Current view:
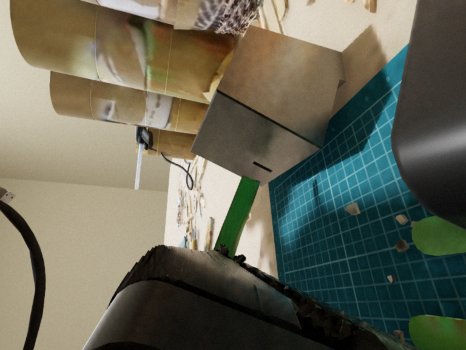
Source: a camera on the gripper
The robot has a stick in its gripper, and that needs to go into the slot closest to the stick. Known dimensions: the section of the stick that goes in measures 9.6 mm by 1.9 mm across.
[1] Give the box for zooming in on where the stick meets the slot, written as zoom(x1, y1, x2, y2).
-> zoom(210, 160, 320, 270)
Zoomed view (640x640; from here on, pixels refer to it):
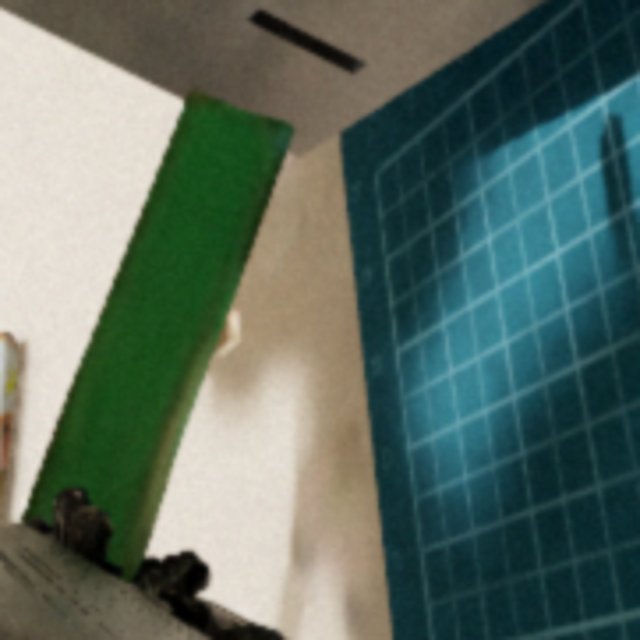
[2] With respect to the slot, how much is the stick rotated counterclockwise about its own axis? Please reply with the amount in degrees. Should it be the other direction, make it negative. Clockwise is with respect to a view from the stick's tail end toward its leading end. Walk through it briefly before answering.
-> Across its leading end, its midline runs from (190, 87) to (294, 128)
Matched to the slot, that would run from (192, 83) to (290, 132)
So it's rolled about 11° counterclockwise
Answer: 11
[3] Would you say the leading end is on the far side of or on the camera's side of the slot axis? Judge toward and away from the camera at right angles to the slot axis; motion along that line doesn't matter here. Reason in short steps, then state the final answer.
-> Leading end at (242, 108), slot at (306, 41)
Gap along the axis ≈ 6.8 mm
Pushed straight in, it lands at (267, 40)
Its miss has a component of 11.8 px away from the camera
Scale that way ≈ 5.56 px/mm
Offset = 11.8 / 5.56 = 2.1 mm
Answer: far side
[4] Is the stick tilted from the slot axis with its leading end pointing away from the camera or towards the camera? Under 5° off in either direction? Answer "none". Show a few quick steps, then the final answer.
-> Leading end at (242, 108)
30 mm back along its center line: (116, 447)
If it were straight, that would be at (117, 446)
The difference has a component of 1.0 px away from the camera
At about 2.75 px/mm, that's 1.0 / 2.75 = 0.4 mm
Its tail end leans asin(0.4 / 30) = 1° that way, so its leading end points towards the camera
Answer: none
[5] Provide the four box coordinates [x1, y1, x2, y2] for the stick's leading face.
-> [188, 83, 296, 132]
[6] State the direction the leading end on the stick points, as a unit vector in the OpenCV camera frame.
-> [0.35, -0.85, 0.40]
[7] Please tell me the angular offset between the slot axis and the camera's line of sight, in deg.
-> 62
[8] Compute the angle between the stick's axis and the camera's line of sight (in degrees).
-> 66
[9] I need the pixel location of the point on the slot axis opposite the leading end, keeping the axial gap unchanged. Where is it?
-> (282, 111)
